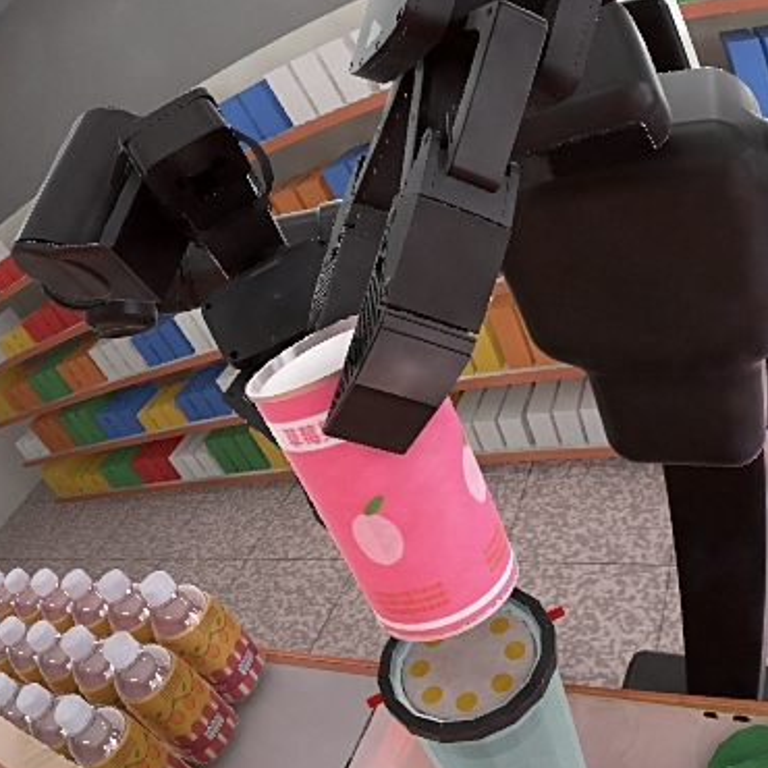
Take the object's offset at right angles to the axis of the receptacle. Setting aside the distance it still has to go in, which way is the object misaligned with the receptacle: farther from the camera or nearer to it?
Farther
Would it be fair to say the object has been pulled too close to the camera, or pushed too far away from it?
pushed
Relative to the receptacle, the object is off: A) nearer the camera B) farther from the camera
B
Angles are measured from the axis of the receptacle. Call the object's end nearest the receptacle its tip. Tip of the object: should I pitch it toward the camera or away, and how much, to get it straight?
Away, 8°
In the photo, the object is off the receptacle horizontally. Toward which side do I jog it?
The left side
